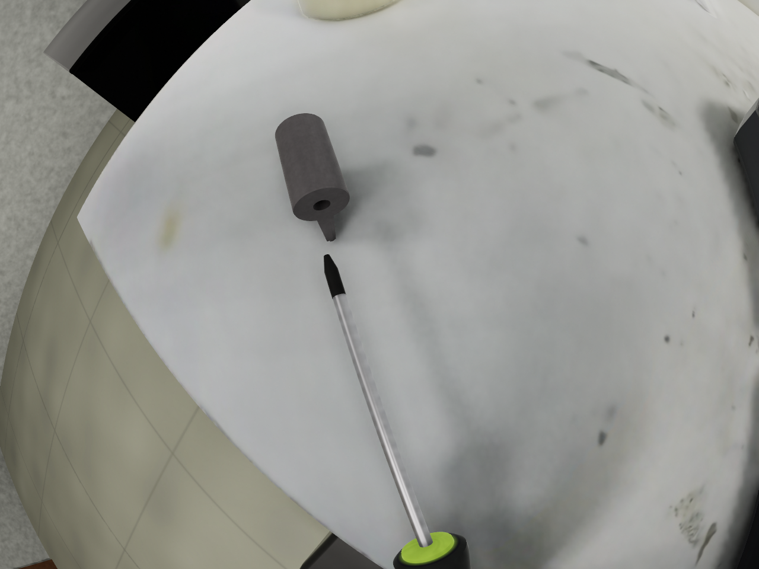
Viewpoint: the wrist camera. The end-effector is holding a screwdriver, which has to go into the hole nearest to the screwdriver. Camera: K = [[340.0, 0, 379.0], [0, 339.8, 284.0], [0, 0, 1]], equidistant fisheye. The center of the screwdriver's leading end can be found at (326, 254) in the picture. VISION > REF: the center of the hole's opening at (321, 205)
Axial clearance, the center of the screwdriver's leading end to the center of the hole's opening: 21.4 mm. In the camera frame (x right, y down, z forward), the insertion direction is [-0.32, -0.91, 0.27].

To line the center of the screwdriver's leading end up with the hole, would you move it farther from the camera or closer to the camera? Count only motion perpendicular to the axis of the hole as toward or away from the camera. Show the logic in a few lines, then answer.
Leading end at (326, 254), hole at (321, 205)
Gap along the axis ≈ 21.4 mm
Pushed straight in, it lands at (310, 201)
Its miss has a component of 7.2 px closer to the camera
Scale that way ≈ 1.45 px/mm
Offset = 7.2 / 1.45 = 5.0 mm
So: farther
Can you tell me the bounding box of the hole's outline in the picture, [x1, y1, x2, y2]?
[313, 200, 330, 210]
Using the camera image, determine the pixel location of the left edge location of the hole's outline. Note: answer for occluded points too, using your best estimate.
(313, 207)
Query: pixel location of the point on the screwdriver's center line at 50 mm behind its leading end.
(375, 405)
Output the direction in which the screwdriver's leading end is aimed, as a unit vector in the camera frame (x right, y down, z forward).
[-0.32, -0.90, 0.28]
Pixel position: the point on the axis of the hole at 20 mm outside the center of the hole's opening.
(336, 253)
